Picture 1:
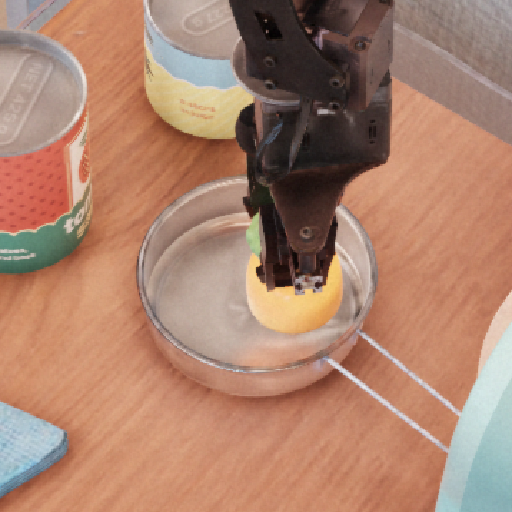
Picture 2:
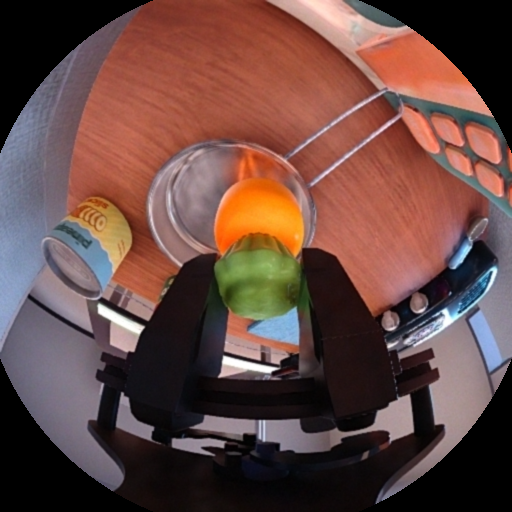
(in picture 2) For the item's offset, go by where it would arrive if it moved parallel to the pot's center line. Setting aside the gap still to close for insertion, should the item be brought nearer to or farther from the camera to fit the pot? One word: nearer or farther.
farther
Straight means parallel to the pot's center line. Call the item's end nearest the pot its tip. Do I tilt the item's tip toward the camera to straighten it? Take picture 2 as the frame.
No.
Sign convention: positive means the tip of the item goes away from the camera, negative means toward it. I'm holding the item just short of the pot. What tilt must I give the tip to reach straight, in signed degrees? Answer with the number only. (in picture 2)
5
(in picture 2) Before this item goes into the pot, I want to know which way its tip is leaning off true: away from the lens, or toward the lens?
Toward the lens
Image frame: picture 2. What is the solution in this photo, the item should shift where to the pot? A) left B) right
A
